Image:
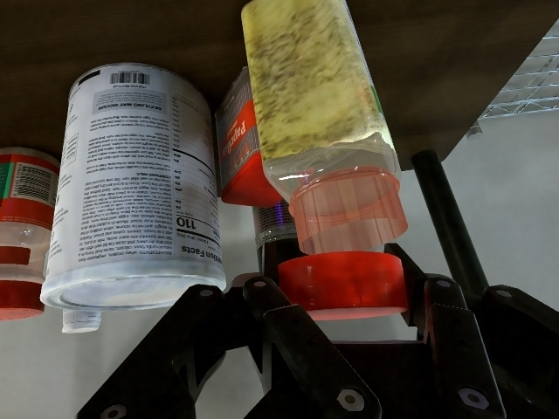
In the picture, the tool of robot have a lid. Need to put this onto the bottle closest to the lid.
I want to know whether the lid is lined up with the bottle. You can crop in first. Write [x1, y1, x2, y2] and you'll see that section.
[140, 100, 440, 400]
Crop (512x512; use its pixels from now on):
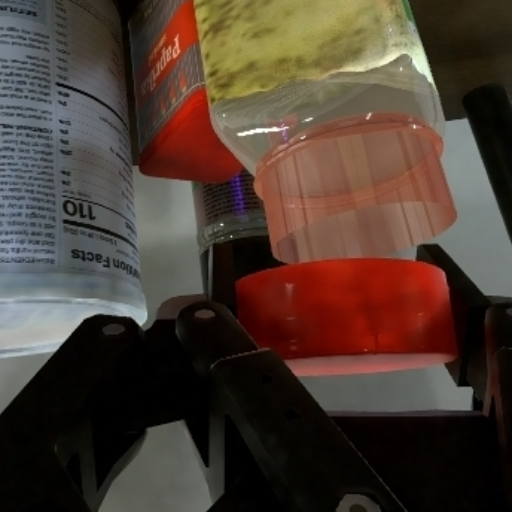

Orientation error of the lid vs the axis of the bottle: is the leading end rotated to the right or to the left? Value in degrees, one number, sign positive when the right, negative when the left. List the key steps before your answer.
Leading end at (334, 286)
20 mm back along its center line: (342, 366)
If it were straight, that would be at (351, 365)
The difference has a component of 8.6 px to the left
At about 4.08 px/mm, that's 8.6 / 4.08 = 2.1 mm
Its rear end leans asin(2.1 / 20) = 6° that way, so its leading end points to the right
Answer: +6

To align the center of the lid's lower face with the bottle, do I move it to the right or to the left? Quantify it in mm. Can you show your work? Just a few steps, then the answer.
Leading end at (334, 286), bottle at (347, 174)
Gap along the axis ≈ 29.0 mm
Pushed straight on, it lands at (312, 184)
Its miss has a component of 36.2 px to the left
Scale that way ≈ 3.64 px/mm
Offset = 36.2 / 3.64 = 9.9 mm
Answer: 9.9 mm right

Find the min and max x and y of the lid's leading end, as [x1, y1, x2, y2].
[229, 257, 445, 306]

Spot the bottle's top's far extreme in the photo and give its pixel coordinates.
(352, 205)

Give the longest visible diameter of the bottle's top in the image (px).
196

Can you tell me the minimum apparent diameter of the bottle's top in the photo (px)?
73

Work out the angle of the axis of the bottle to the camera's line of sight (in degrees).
68

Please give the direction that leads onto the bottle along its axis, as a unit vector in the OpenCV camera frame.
[-0.14, -0.91, 0.39]

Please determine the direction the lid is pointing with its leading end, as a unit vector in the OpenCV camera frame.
[-0.04, -0.92, 0.38]
